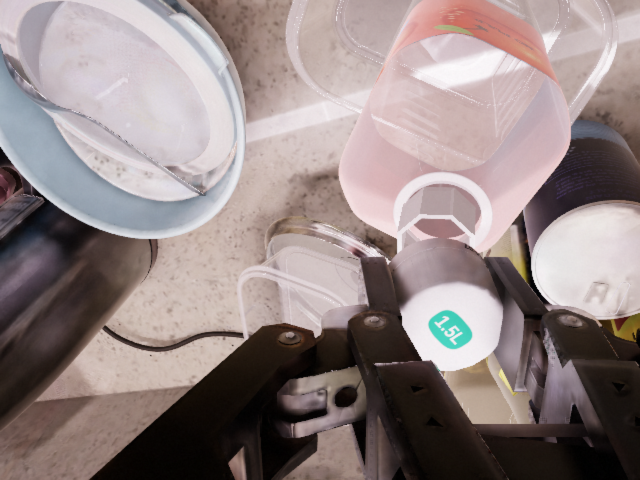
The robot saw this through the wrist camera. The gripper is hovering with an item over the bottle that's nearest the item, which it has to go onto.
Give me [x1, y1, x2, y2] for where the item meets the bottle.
[320, 180, 520, 380]
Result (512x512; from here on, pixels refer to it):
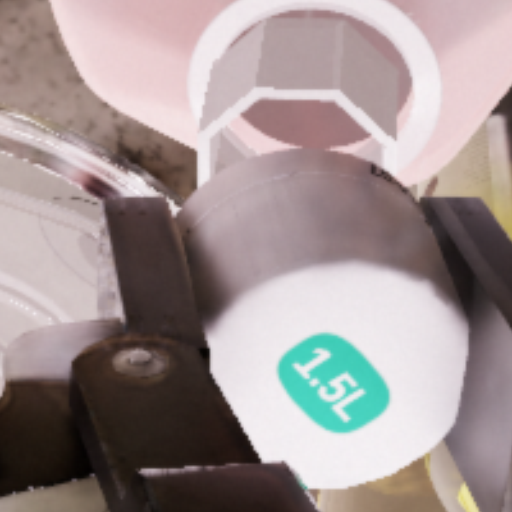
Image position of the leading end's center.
(294, 265)
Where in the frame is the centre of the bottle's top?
(294, 172)
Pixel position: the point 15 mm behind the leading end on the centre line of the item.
(319, 341)
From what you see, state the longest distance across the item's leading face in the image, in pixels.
276
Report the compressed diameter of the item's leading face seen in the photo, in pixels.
225
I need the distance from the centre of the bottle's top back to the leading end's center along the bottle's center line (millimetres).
15.5
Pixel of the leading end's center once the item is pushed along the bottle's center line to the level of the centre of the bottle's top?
(301, 190)
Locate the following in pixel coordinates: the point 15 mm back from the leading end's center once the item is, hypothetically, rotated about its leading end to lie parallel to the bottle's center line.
(286, 349)
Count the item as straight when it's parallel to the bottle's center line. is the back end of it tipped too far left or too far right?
right
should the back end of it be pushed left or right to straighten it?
left
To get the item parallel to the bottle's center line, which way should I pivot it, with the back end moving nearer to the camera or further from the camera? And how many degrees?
5° further
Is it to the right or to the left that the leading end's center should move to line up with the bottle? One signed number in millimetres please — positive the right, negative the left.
-1.0
